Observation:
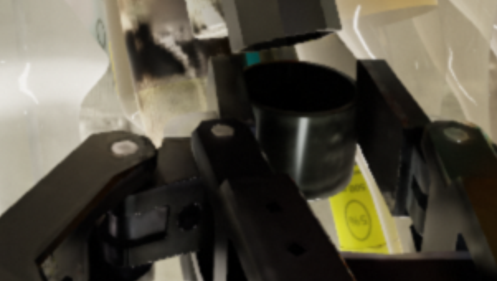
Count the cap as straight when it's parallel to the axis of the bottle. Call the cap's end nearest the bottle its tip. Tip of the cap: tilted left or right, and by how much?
Right by 15°
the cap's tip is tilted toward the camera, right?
yes
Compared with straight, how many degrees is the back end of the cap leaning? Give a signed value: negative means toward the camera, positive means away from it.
+28°
